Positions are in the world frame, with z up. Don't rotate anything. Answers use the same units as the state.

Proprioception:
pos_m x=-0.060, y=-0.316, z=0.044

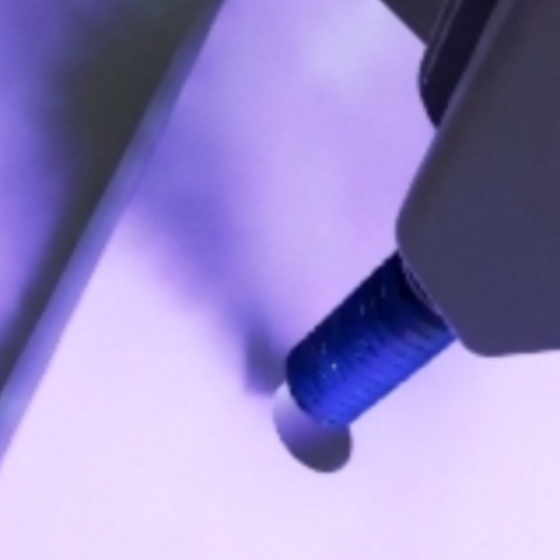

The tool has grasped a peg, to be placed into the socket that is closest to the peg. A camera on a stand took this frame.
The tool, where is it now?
x=-0.060, y=-0.316, z=0.044
